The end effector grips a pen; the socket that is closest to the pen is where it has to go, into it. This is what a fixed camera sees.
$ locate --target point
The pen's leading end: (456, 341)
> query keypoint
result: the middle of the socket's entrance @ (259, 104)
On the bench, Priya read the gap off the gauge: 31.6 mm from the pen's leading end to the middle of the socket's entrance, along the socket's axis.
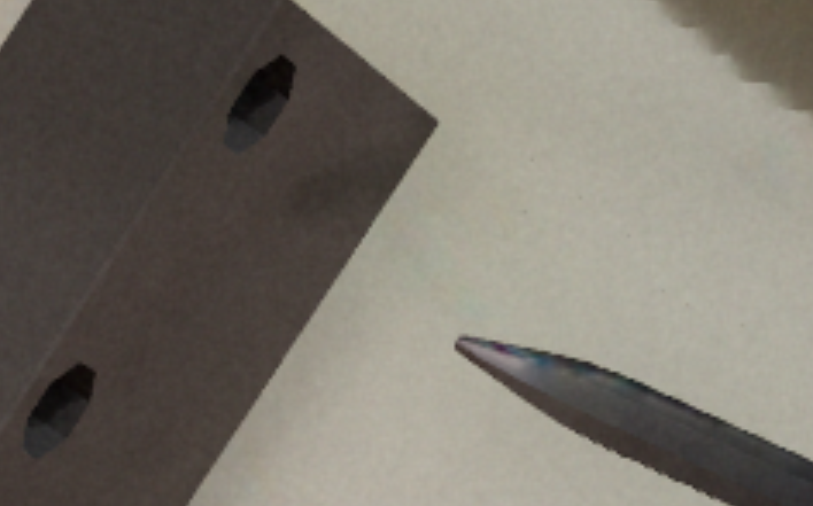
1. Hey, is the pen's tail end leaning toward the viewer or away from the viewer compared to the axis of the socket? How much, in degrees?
1° away
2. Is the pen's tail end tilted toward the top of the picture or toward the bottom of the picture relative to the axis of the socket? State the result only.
Up
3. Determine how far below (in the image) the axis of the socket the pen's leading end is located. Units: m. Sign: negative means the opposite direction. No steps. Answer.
0.0094
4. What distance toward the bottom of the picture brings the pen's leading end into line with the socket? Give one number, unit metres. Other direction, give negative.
-0.0094
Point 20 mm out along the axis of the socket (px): (413, 202)
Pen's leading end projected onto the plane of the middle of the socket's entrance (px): (213, 184)
